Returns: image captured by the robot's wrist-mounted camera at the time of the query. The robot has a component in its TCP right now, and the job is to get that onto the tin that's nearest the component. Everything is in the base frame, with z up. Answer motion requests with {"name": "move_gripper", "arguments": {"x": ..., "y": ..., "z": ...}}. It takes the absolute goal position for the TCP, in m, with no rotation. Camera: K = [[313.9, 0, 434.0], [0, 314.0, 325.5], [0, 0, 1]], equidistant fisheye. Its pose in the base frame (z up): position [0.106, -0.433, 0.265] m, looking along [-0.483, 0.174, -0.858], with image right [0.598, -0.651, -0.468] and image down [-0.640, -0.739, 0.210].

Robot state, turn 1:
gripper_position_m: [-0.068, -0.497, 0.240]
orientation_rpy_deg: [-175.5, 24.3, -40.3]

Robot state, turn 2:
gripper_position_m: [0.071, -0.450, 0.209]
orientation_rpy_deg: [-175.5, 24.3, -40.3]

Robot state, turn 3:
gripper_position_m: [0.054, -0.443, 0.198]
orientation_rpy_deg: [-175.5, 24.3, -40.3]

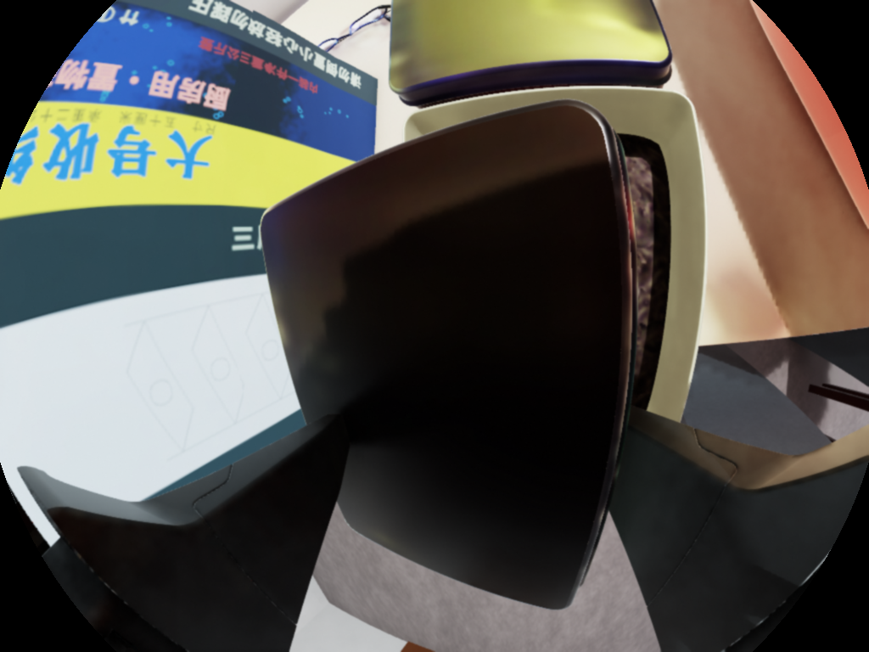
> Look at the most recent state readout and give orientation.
[-175.5, 24.3, -40.3]
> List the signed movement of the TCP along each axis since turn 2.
[-0.017, 0.007, -0.011]
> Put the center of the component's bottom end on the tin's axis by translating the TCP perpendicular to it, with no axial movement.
{"name": "move_gripper", "arguments": {"x": 0.091, "y": -0.440, "z": 0.198}}
